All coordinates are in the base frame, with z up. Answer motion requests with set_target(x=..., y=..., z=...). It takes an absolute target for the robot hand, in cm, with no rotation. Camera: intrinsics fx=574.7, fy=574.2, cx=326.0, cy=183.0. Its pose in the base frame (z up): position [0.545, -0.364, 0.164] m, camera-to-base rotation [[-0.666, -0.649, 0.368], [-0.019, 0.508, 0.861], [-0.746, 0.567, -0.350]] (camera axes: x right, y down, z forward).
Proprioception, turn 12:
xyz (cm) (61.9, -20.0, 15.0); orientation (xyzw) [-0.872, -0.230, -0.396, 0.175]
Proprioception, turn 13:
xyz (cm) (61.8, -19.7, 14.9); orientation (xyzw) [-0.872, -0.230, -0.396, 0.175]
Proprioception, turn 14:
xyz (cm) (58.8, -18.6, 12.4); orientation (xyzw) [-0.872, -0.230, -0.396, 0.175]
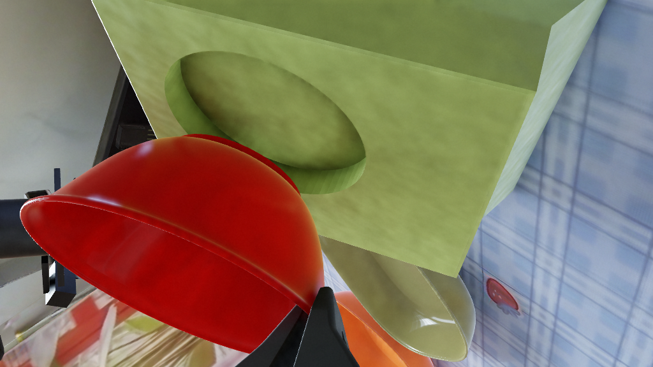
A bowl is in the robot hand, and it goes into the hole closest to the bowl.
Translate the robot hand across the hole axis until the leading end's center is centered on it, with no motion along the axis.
set_target(x=58.2, y=-20.2, z=12.1)
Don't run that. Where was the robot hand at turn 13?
(61.8, -19.7, 14.9)
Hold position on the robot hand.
set_target(x=58.8, y=-18.6, z=12.4)
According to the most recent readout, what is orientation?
[-0.872, -0.230, -0.396, 0.175]
